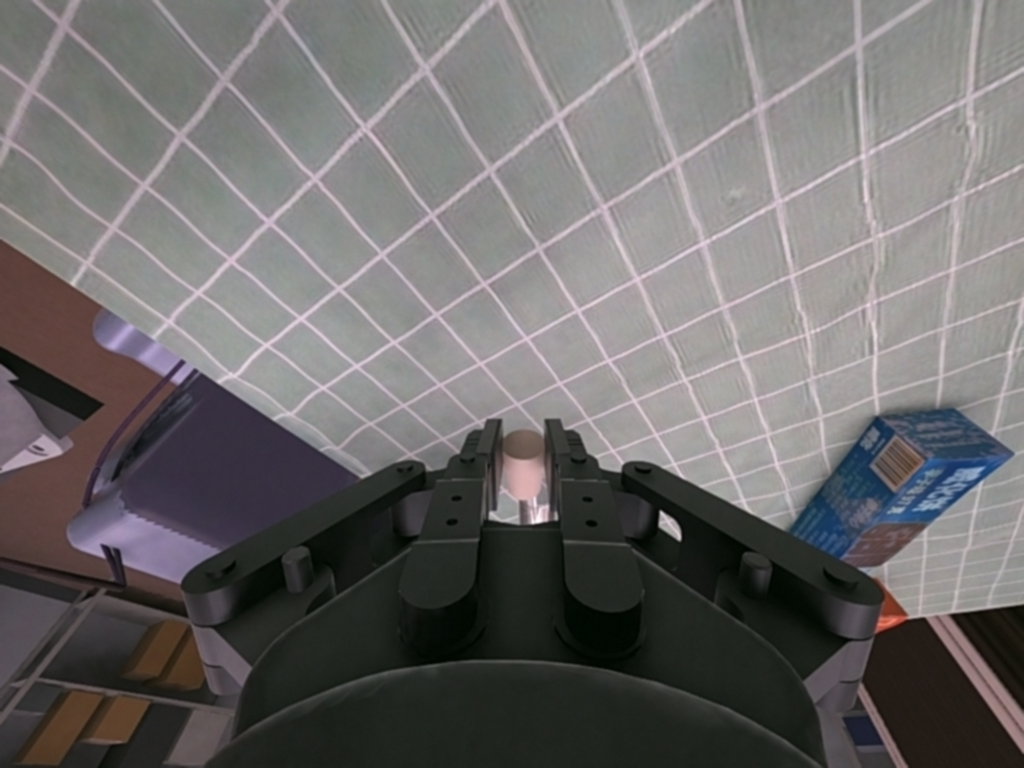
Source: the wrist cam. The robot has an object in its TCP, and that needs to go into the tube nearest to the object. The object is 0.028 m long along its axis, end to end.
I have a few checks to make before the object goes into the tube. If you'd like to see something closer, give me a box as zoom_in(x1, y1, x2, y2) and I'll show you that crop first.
zoom_in(470, 430, 580, 540)
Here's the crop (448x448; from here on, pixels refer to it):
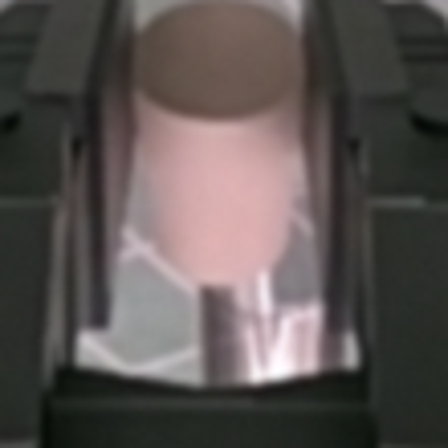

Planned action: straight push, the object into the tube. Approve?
Not yet. Swing the object's tail end 7° nearer to the camera, pivoting on its leading end. Shift the object 0.0066 m to the right and 0.0009 m further from the camera. Then slide it straight in.
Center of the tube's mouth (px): (278, 236)
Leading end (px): (220, 233)
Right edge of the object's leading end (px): (288, 235)
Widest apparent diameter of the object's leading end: 136 px
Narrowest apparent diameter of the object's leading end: 108 px
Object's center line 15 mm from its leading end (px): (219, 141)
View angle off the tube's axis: 33°
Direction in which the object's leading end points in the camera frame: [0.03, 0.83, 0.56]
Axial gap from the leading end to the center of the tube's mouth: 0.0017 m
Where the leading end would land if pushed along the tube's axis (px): (220, 242)
